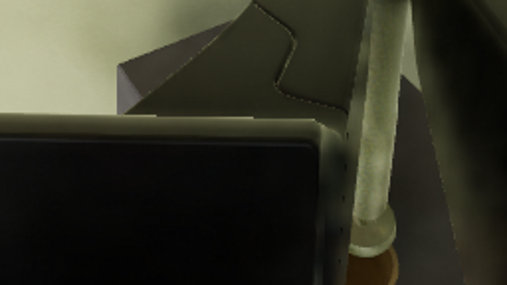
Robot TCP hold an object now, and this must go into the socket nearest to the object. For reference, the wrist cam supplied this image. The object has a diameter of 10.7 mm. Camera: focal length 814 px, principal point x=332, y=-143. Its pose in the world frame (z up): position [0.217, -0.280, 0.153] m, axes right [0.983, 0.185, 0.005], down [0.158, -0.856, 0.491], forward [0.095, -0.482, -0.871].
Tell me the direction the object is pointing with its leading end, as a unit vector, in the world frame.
[0.14, -0.99, -0.02]
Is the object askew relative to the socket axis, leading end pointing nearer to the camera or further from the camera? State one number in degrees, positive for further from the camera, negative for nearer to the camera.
2.5
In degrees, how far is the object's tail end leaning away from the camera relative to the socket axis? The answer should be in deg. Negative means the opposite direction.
-2.5
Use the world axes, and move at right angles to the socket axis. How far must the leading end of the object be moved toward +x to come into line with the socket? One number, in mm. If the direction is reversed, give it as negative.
-1
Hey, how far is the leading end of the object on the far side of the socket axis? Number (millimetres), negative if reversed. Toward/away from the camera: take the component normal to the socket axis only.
4
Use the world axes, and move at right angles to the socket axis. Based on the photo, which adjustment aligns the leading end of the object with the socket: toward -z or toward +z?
+z
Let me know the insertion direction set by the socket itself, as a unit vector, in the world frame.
[0.06, -1.00, 0.00]
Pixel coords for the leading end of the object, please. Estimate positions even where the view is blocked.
x=363, y=233
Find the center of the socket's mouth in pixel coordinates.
x=355, y=261
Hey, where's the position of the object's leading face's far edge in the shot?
x=369, y=207
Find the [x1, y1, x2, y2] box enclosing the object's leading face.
[332, 207, 393, 262]
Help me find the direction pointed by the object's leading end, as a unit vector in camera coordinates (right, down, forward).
[-0.04, 0.86, 0.51]
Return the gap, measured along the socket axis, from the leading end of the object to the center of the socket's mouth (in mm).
1 mm
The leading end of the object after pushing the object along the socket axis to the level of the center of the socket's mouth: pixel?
x=362, y=238
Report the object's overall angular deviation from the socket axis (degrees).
5.2 deg
